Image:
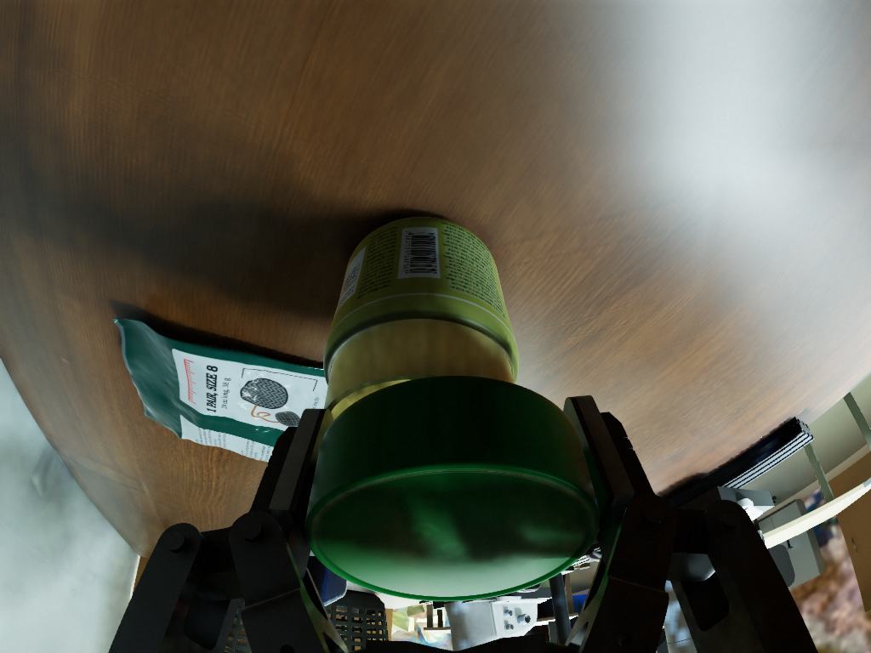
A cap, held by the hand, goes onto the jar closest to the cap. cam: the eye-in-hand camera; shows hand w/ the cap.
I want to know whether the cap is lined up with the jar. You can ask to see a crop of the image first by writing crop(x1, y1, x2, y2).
crop(320, 133, 840, 653)
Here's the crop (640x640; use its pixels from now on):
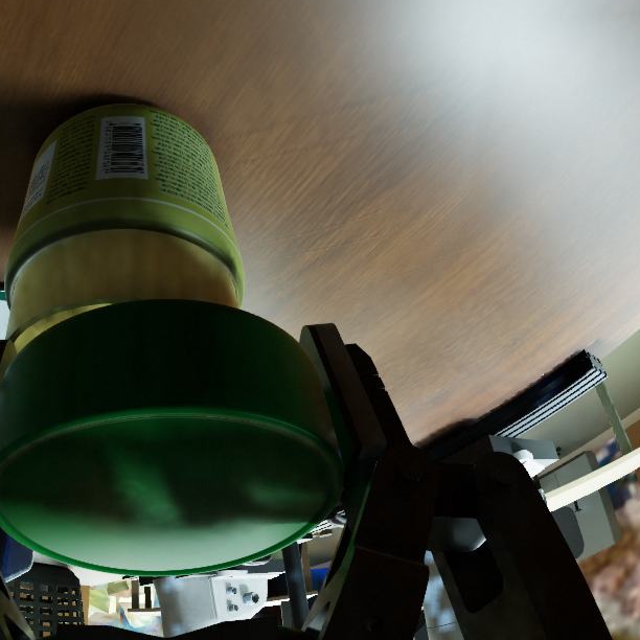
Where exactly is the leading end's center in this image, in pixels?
(161, 423)
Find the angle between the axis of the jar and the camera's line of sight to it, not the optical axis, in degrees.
60
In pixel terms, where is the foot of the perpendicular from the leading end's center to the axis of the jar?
(124, 444)
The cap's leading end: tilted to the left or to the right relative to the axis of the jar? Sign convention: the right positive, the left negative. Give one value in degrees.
+1
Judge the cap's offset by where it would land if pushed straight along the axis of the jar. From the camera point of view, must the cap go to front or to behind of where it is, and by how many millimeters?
To behind, 12 mm
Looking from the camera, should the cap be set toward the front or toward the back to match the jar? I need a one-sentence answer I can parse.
It should be set toward the back.
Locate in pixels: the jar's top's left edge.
(4, 372)
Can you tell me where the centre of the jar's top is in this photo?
(124, 373)
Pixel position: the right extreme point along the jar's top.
(246, 369)
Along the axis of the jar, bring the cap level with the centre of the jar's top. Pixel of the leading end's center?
(157, 347)
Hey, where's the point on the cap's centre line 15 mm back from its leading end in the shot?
(163, 484)
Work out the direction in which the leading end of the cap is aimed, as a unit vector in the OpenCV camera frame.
[0.00, -0.52, 0.85]
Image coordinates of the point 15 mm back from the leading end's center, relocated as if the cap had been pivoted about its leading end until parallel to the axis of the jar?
(163, 490)
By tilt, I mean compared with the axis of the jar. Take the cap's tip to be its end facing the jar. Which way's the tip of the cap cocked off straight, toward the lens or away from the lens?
Away
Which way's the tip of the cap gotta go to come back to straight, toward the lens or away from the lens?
Toward
